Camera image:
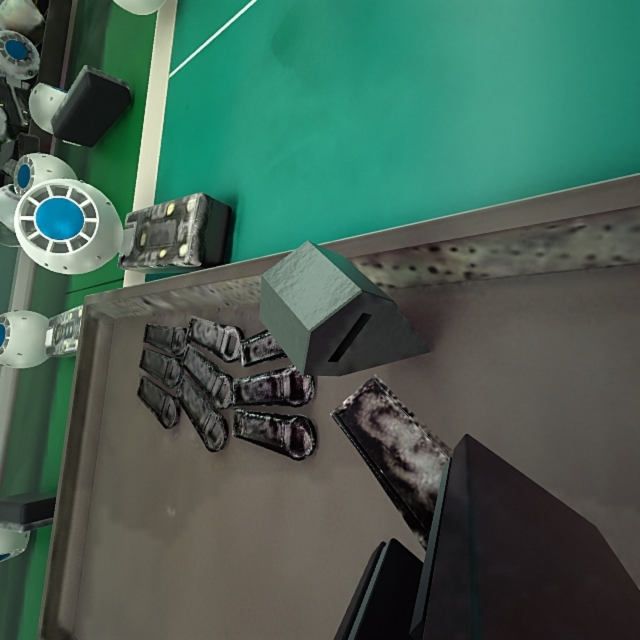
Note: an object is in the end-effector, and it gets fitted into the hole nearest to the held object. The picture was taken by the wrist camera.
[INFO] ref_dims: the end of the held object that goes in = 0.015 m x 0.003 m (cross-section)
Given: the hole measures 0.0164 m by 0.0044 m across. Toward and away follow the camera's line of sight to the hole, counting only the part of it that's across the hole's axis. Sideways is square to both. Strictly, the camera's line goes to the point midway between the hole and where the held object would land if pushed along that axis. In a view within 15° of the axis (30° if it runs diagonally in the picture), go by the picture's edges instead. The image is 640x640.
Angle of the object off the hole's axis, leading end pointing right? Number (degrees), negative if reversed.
-0.5
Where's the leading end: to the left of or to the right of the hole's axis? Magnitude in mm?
8.5 mm left
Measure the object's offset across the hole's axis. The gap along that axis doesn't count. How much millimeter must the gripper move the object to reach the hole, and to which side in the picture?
8.5 mm to the right
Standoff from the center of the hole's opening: 12.7 mm
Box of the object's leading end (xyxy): [329, 372, 378, 416]
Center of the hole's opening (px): (349, 338)
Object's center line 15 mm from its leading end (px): (395, 444)
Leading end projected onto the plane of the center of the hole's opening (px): (324, 359)
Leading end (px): (354, 394)
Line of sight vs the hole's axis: 60.1°
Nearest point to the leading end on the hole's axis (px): (381, 371)
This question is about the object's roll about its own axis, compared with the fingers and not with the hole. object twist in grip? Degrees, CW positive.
+23.0°
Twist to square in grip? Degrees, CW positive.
-23.0°
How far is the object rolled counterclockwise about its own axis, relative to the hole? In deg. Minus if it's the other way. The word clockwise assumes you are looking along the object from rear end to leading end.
-24.8
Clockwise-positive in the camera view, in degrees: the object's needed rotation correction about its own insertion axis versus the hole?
-24.8°
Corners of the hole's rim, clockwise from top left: (362, 312), (372, 314), (337, 362), (327, 361)
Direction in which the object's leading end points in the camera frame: [-0.56, -0.60, 0.57]
